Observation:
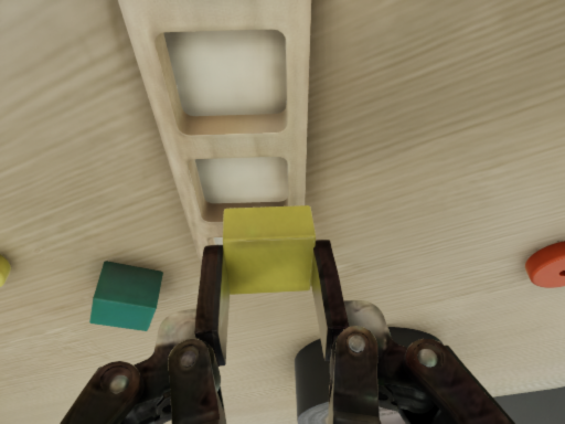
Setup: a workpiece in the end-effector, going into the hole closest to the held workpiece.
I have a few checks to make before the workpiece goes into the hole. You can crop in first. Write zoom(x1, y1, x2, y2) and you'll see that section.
zoom(100, 70, 360, 330)
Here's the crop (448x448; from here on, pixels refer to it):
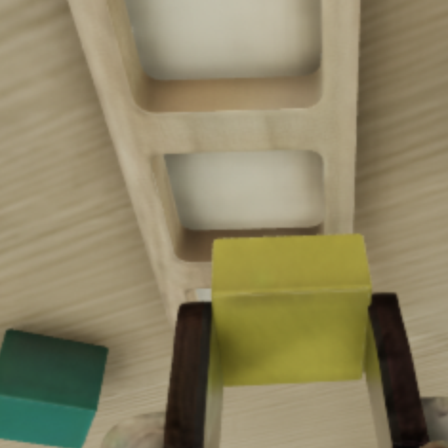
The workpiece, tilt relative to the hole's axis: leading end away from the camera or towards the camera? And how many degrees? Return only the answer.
Away, 7°
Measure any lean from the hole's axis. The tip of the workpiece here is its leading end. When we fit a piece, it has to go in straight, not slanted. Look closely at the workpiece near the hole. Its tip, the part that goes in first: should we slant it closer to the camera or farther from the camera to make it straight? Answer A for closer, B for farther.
A
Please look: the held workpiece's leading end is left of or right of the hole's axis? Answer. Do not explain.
Right
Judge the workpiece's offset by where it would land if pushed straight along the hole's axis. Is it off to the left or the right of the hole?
right
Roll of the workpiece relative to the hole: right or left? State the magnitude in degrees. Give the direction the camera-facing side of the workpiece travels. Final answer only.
Right, 2°
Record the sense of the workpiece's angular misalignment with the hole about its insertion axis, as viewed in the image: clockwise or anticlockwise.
clockwise
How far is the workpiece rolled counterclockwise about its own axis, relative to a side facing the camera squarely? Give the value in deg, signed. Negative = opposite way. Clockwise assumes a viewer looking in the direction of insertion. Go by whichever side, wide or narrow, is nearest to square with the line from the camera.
-2
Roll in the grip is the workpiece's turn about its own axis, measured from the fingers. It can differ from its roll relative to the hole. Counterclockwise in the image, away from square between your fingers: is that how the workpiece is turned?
No
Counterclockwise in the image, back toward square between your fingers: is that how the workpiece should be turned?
Yes
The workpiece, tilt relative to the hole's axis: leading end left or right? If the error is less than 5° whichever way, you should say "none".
none
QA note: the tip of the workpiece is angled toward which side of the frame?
Left
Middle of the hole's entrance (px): (244, 211)
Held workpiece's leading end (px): (288, 284)
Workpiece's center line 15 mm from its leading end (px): (292, 335)
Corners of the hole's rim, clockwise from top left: (148, 154), (324, 149), (325, 259), (176, 263)
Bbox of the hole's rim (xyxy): [148, 149, 325, 263]
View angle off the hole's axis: 47°
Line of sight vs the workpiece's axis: 46°
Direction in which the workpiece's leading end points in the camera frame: [-0.08, -0.68, 0.73]
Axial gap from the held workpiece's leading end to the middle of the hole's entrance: 22.5 mm
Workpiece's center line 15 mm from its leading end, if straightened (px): (288, 340)
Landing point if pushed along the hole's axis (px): (288, 211)
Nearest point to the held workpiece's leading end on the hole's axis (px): (240, 284)
